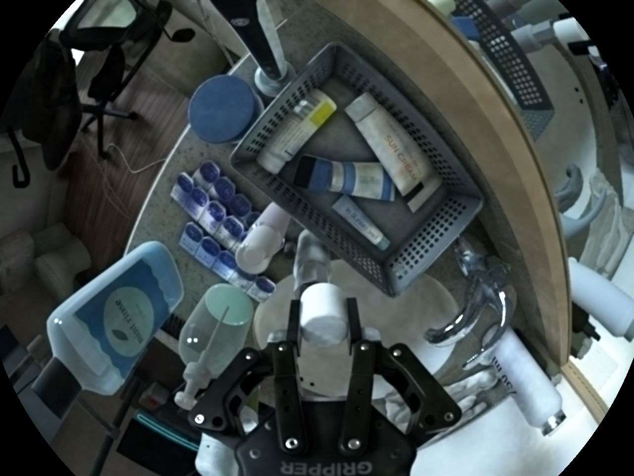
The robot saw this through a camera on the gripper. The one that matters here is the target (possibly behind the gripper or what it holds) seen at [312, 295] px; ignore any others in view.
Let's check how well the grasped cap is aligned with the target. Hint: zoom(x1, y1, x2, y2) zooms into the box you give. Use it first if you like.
zoom(250, 260, 360, 370)
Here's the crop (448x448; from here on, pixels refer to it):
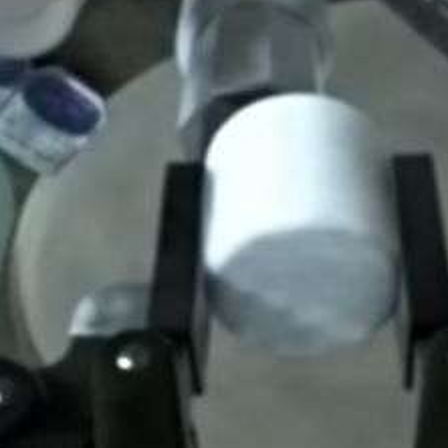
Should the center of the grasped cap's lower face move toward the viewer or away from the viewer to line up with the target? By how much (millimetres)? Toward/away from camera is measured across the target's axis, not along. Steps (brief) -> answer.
Leading end at (298, 164), target at (253, 144)
Gap along the axis ≈ 2.9 mm
Pushed straight on, it lands at (298, 155)
Its miss has a component of 11.7 px away from the viewer
Scale that way ≈ 4.27 px/mm
Offset = 11.7 / 4.27 = 2.7 mm
=> Toward, 2.7 mm
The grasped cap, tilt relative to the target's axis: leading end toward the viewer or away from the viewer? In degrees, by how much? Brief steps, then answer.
If it were straight, the grasped cap would be seen about 36° from end-on
It's seen about 39° from end-on
Its rear end leans 39 - 36 = 3° away from the viewer, so its leading end points toward the viewer
=> Toward, 3°
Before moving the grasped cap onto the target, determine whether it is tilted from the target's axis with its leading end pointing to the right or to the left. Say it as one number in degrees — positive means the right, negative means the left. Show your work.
Leading end at (298, 164)
30 mm back along its center line: (303, 277)
If it were straight, that would be at (303, 271)
The difference has a component of 0.7 px to the left
At about 6.18 px/mm, that's 0.7 / 6.18 = 0.1 mm
Its rear end leans asin(0.1 / 30) = 0° that way
=> 0
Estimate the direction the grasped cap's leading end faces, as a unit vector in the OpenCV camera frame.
[0.00, -0.40, 0.92]
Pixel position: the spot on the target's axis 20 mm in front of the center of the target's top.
(252, 210)
